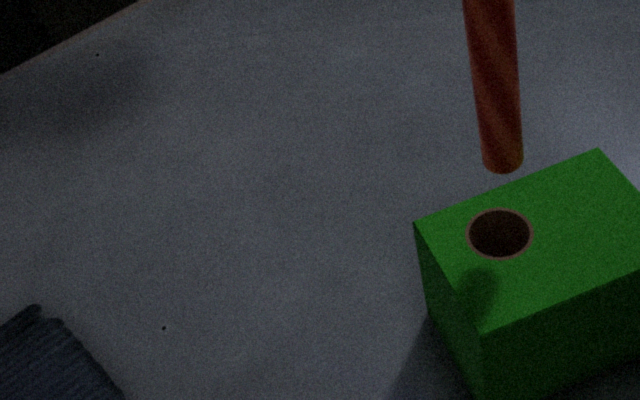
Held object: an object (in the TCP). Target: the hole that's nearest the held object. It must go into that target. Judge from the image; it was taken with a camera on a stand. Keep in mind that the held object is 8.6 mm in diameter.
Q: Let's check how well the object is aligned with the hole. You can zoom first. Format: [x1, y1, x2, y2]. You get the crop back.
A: [360, 20, 600, 260]
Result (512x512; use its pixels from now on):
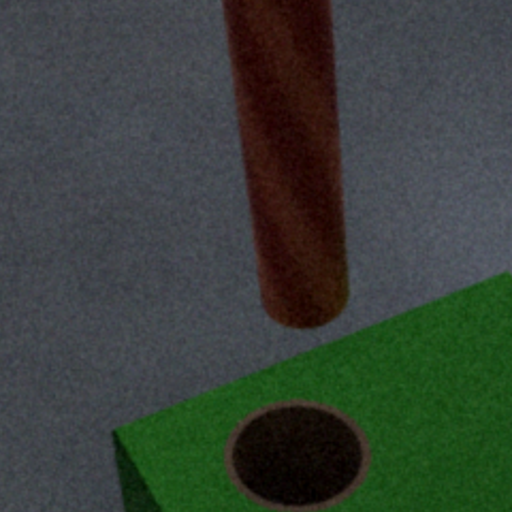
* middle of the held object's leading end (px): (305, 297)
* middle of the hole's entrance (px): (296, 454)
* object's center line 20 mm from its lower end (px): (291, 161)
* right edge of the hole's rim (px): (362, 453)
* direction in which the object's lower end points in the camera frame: [0.25, 0.57, 0.78]
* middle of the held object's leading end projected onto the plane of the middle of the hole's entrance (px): (308, 431)

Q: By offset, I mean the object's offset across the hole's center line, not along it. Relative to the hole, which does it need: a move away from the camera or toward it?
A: toward

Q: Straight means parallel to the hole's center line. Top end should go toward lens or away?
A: away

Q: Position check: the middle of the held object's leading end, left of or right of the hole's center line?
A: right

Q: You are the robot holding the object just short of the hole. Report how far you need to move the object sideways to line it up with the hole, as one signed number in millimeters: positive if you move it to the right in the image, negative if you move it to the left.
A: -1.3 mm

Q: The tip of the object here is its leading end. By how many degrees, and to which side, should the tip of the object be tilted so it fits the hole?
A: 2.6° to the left

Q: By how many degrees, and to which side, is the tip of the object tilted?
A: 2.6° to the right
